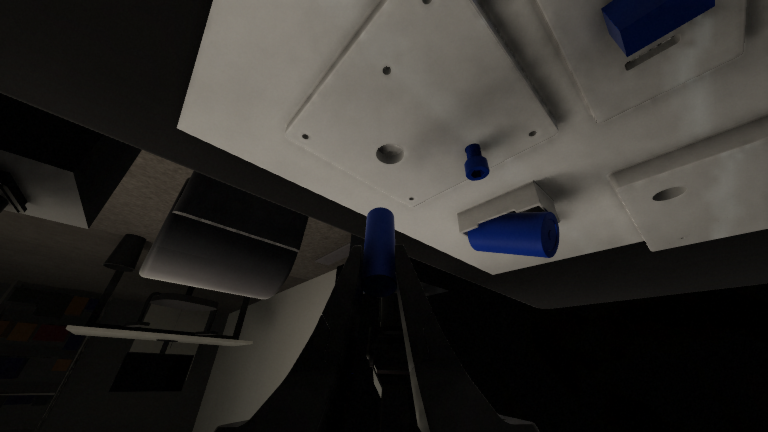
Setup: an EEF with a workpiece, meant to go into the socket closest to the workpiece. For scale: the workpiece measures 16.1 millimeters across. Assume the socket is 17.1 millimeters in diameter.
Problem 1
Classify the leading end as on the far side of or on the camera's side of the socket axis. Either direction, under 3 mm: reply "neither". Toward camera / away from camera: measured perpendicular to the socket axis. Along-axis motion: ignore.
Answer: far side
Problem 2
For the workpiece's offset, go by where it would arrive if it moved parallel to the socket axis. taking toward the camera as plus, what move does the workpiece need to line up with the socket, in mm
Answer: +12.5 mm
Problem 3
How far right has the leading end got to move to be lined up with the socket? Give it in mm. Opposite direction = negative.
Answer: 4.5
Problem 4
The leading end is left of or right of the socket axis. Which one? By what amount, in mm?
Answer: left, 4.5 mm
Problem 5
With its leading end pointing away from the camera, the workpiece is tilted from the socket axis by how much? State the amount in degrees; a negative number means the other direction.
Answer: 22
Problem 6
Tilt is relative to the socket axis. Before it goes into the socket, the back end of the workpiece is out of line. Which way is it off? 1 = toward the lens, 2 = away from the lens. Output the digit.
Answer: 1
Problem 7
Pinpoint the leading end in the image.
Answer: (380, 217)
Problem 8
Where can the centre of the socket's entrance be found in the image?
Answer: (390, 154)
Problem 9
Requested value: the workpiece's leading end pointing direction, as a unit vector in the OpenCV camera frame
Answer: [0.00, -0.62, 0.79]
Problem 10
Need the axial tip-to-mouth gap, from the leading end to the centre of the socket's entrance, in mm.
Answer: 38.2 mm
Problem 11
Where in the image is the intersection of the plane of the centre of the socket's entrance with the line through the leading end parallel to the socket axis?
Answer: (382, 167)
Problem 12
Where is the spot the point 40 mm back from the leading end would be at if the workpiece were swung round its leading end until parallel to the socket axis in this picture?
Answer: (377, 285)
